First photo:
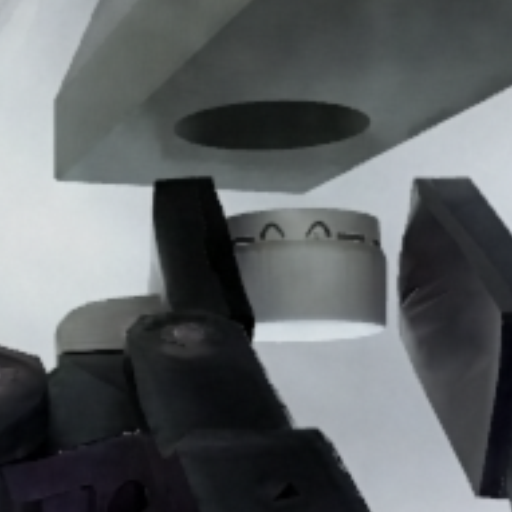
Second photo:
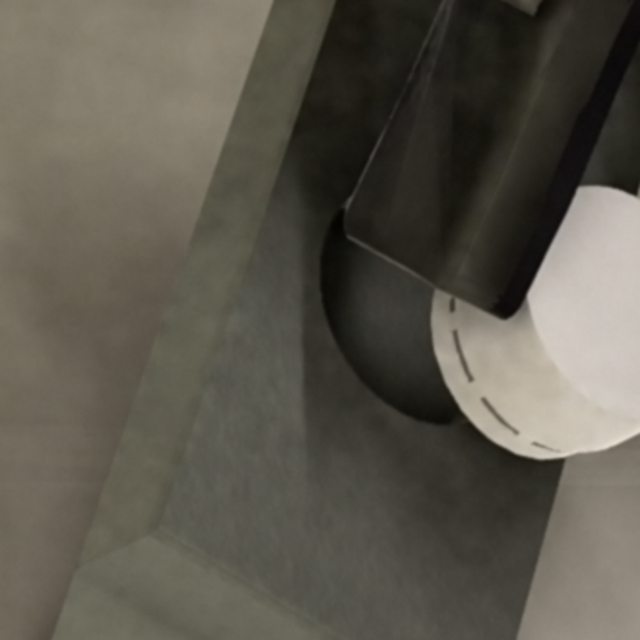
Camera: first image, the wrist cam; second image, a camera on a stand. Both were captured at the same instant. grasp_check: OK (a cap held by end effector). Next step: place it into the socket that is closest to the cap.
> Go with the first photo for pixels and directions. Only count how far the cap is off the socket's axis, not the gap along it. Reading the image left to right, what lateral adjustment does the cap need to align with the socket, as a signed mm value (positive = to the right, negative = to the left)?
-2 mm
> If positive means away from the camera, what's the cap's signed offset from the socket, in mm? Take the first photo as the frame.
+7 mm
